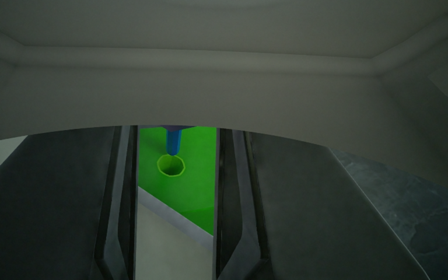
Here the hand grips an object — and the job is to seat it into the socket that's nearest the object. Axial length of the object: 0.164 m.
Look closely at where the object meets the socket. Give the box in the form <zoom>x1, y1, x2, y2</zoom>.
<zoom>120, 90, 230, 200</zoom>
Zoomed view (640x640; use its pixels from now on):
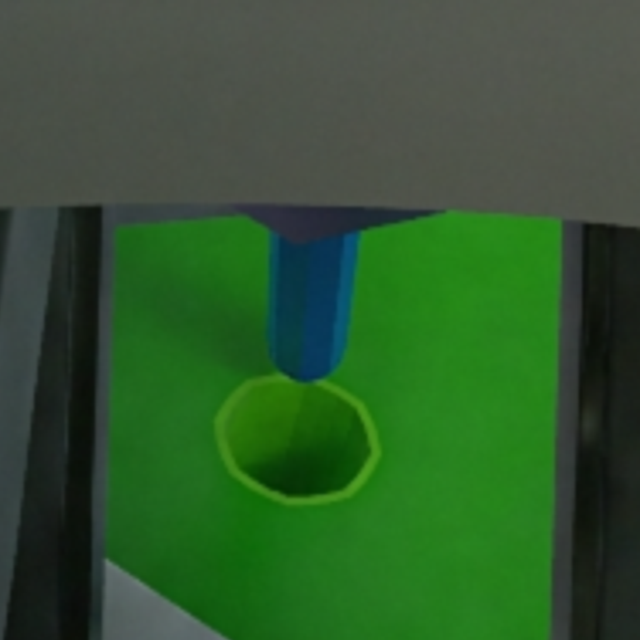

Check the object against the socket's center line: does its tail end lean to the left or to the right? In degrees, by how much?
Left, 3°

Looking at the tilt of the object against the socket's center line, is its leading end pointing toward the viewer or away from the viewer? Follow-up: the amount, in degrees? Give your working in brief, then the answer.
If it were straight, the object would be seen about 40° from end-on
It's seen about 18° from end-on
Its tail end leans 40 - 18 = 22° toward the viewer, so its leading end points away from the viewer
Answer: Away, 22°

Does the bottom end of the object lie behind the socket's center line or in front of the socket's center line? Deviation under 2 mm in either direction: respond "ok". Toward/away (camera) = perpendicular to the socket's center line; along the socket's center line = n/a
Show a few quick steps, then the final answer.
Leading end at [305, 356], socket at [297, 437]
Gap along the axis ≈ 4.0 mm
Pushed straight in, it lands at [295, 392]
Its miss has a component of 43.0 px away from the viewer
Scale that way ≈ 11.63 px/mm
Offset = 43.0 / 11.63 = 3.7 mm
Answer: Behind

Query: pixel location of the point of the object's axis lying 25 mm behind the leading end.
[315, 225]

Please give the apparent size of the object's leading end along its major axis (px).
69 px

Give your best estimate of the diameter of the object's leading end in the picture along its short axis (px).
65 px

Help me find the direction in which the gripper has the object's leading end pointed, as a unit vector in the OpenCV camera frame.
[-0.13, 0.33, 0.94]

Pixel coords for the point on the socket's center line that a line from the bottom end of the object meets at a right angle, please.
[308, 401]
